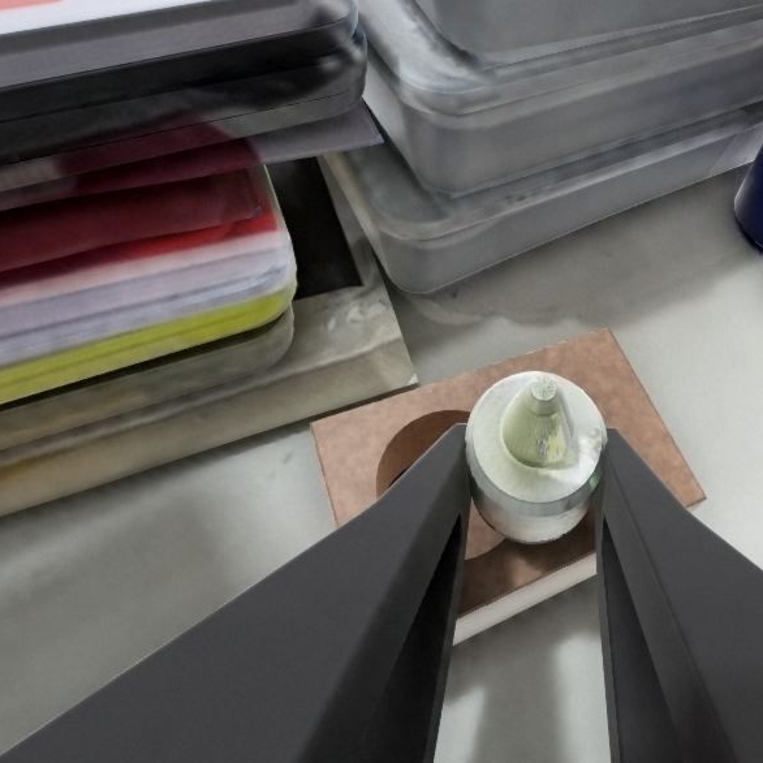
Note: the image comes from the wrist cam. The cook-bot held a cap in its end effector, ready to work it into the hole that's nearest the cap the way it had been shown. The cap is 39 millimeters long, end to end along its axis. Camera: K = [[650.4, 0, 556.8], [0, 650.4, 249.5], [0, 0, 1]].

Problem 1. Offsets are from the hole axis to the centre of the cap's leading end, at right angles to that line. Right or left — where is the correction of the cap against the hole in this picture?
Left
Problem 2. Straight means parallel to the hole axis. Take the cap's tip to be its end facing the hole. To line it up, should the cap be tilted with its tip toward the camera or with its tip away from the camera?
Tilt it 4.9° with its tip toward the camera.
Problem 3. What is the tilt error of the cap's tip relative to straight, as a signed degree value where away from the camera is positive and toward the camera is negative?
+4.9°
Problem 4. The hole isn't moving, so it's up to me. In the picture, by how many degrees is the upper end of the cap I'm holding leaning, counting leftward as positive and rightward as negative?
7.2°
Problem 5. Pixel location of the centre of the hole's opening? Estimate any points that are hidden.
(452, 480)
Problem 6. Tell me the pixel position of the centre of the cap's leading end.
(531, 477)
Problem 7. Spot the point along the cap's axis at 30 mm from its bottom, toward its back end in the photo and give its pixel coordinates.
(536, 411)
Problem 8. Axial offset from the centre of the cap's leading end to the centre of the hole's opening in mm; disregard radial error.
7.3 mm
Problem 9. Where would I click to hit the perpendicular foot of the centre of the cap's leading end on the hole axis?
(455, 465)
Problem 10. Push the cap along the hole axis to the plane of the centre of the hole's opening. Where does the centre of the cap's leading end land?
(524, 491)
